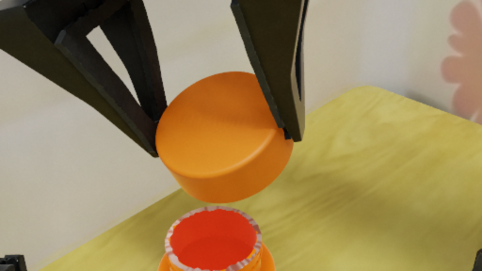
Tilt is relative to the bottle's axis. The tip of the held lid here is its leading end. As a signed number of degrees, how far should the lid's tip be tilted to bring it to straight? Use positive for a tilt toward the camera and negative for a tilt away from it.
+17°
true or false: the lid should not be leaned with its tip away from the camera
true
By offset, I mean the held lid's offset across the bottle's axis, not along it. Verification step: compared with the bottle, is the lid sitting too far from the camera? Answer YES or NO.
YES
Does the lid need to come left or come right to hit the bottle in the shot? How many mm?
Left, 10.1 mm
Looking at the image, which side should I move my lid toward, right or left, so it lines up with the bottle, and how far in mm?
Left, 10.1 mm
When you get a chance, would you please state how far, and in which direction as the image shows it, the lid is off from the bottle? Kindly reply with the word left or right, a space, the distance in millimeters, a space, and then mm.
right 10.1 mm
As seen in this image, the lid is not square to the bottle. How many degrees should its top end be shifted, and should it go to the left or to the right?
18 degrees, to the right
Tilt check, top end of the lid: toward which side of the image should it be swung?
Right
